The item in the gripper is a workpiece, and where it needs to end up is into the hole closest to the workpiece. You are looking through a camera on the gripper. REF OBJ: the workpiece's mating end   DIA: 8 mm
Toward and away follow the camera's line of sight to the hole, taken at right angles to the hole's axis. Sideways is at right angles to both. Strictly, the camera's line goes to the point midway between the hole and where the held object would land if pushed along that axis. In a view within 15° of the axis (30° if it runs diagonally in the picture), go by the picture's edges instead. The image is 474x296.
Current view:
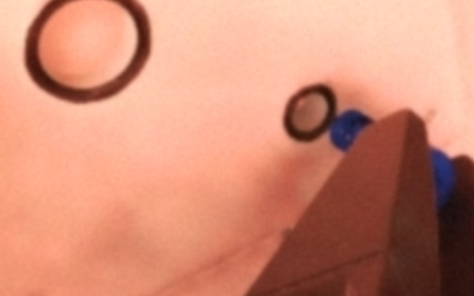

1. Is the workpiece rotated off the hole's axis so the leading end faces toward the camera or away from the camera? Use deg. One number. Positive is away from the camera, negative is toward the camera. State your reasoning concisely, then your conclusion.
Leading end at (347, 128)
10 mm back along its center line: (372, 147)
If it were straight, that would be at (375, 150)
The difference has a component of 4.4 px toward the camera
At about 4.16 px/mm, that's 4.4 / 4.16 = 1.1 mm
Its back end leans asin(1.1 / 10) = 6° that way, so its leading end points away from the camera
Answer: +6
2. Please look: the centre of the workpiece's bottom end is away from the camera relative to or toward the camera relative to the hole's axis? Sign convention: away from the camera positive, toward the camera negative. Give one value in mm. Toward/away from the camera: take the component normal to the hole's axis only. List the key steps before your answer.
Leading end at (347, 128), hole at (310, 113)
Gap along the axis ≈ 18.8 mm
Pushed straight in, it lands at (302, 92)
Its miss has a component of 19.2 px toward the camera
Scale that way ≈ 3.85 px/mm
Offset = 19.2 / 3.85 = 5.0 mm
Answer: -5.0
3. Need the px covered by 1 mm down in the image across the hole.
4.8
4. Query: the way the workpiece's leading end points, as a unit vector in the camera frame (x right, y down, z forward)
[-0.47, -0.21, 0.86]
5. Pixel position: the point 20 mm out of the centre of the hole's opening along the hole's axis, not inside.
(359, 153)
